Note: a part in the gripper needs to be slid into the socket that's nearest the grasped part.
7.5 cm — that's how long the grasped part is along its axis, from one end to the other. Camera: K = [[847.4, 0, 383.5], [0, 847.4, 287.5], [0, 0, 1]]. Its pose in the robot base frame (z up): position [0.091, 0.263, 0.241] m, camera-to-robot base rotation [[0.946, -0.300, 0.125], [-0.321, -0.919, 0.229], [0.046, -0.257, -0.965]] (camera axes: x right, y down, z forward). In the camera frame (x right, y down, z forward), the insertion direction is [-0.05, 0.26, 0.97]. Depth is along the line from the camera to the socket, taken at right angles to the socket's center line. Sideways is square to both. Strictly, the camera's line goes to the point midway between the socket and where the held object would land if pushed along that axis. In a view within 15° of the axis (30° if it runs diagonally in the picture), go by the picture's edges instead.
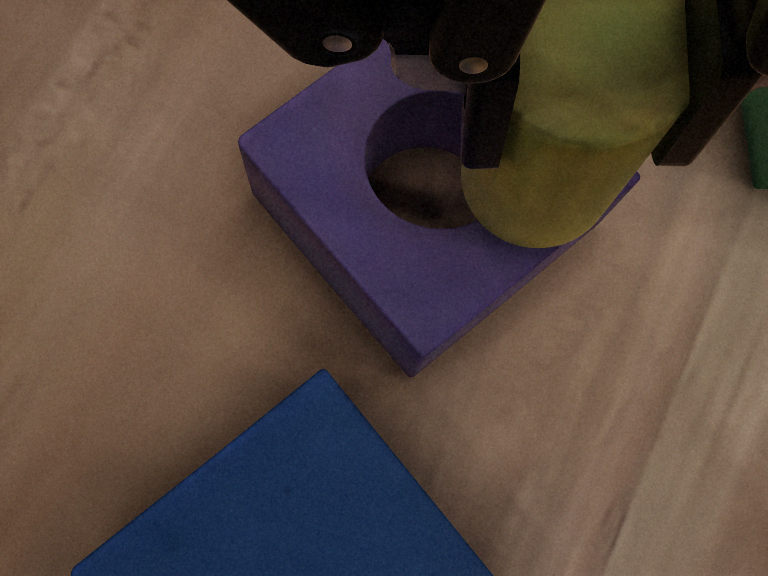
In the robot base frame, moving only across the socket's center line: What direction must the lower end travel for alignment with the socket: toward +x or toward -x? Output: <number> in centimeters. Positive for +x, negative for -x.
-2.1
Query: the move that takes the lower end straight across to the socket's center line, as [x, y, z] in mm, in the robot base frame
[-20.7, 13.8, 0.0]
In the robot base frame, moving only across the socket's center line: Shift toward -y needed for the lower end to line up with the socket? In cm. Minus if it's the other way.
-1.4
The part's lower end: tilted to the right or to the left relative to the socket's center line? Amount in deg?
right, 3°
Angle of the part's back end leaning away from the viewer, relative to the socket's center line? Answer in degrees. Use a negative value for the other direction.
-7
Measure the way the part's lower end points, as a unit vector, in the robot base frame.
[0.11, 0.05, -0.99]
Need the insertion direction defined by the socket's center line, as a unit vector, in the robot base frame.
[0.00, 0.00, -1.00]
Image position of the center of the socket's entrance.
[439, 157]
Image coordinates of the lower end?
[536, 175]
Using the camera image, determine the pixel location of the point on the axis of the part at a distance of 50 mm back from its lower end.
[570, 97]
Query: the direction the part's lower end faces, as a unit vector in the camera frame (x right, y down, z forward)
[0.05, 0.17, 0.98]
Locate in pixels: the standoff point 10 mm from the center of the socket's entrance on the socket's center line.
[444, 141]
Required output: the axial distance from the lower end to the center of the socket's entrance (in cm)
0.5 cm
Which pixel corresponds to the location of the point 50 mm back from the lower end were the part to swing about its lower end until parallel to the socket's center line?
[592, 77]
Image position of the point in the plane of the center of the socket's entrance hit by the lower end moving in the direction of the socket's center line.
[532, 182]
